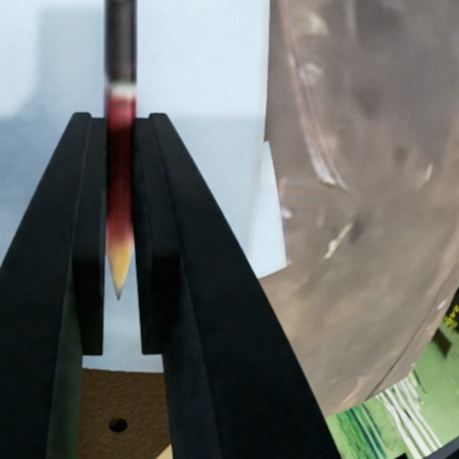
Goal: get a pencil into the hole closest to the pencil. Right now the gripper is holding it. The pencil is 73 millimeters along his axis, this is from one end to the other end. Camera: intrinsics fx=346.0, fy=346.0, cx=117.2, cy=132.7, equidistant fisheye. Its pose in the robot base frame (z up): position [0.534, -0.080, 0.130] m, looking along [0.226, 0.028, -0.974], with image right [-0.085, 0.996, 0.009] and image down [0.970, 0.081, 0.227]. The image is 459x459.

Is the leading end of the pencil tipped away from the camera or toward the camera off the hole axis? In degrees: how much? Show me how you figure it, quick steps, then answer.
Leading end at [118, 299]
50 mm back along its center line: [120, 95]
If it were straight, that would be at [118, 96]
The difference has a component of 3.0 px away from the camera
At about 0.59 px/mm, that's 3.0 / 0.59 = 5.1 mm
Its rear end leans asin(5.1 / 50) = 6° that way, so its leading end points toward the camera
So: 6° toward
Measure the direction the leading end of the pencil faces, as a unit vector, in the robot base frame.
[0.99, 0.08, 0.10]
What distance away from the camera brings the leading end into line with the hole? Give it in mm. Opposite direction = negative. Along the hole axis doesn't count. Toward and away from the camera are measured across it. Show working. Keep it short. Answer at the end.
Leading end at [118, 299], hole at [117, 424]
Gap along the axis ≈ 63.4 mm
Pushed straight in, it lands at [118, 421]
Its miss has a component of 3.5 px away from the camera
Scale that way ≈ 2.18 px/mm
Offset = 3.5 / 2.18 = 1.6 mm
So: -1.6
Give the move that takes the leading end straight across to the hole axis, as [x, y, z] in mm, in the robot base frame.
[0.0, -0.3, 1.6]
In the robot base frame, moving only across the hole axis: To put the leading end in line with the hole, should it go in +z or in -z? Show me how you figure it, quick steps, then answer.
Move right ≈ -0.3 mm, along [-0.09, 1.00, 0.01]
Move away from the camera ≈ -1.6 mm, along [0.00, 0.01, -1.00]
z: -0.3 × 0.01 + -1.6 × -1.0 = 1.6 mm
So: +z
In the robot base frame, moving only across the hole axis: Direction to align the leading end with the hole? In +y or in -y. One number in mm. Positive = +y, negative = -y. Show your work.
Move right ≈ -0.3 mm, along [-0.09, 1.00, 0.01]
Move away from the camera ≈ -1.6 mm, along [0.00, 0.01, -1.00]
y: -0.3 × 1.0 + -1.6 × 0.01 = -0.3 mm
So: -0.3
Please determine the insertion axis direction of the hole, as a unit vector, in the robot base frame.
[1.00, 0.09, 0.00]
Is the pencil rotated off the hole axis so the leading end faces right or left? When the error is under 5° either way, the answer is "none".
none
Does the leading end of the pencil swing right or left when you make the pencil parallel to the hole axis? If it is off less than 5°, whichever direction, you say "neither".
neither
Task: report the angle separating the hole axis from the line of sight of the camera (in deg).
29
